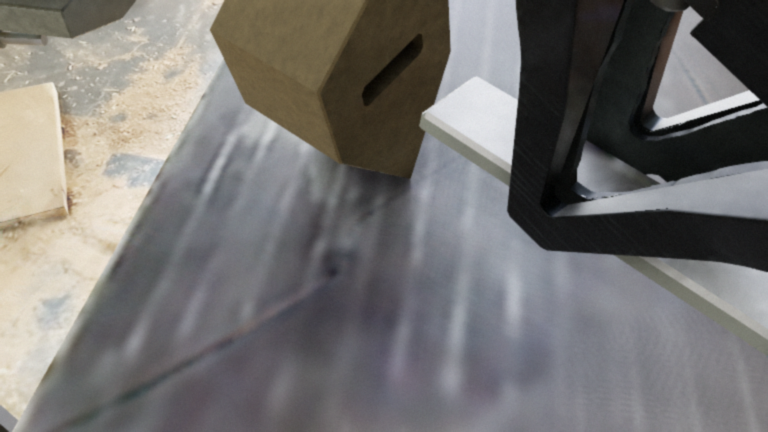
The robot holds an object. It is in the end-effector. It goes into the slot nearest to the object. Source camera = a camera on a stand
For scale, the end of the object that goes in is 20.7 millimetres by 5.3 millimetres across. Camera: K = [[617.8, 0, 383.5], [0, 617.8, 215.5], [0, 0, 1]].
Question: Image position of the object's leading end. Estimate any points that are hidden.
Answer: [445, 98]
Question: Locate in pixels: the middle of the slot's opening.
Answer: [393, 69]
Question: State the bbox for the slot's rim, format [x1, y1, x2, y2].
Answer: [362, 34, 422, 105]
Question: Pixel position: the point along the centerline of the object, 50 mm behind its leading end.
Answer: [648, 233]
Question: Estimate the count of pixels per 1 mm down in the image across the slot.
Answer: 4.5
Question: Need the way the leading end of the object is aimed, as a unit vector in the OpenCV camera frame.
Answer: [-0.72, -0.58, 0.38]
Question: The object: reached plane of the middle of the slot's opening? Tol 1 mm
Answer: No
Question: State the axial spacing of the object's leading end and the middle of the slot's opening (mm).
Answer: 15 mm
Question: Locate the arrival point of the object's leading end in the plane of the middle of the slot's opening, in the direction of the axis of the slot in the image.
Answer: [392, 69]
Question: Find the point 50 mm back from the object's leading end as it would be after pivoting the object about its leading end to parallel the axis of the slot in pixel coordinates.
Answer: [662, 214]
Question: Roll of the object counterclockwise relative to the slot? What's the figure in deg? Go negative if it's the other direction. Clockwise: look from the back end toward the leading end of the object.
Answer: -18
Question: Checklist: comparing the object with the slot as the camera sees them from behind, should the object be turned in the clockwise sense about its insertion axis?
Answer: No
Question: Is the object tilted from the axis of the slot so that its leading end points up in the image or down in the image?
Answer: Up
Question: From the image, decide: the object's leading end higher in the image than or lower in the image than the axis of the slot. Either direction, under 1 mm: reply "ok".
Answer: ok
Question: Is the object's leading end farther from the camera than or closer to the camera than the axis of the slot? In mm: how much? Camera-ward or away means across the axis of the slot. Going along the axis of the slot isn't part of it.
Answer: Closer, 1 mm
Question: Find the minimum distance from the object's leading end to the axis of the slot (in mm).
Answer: 1 mm
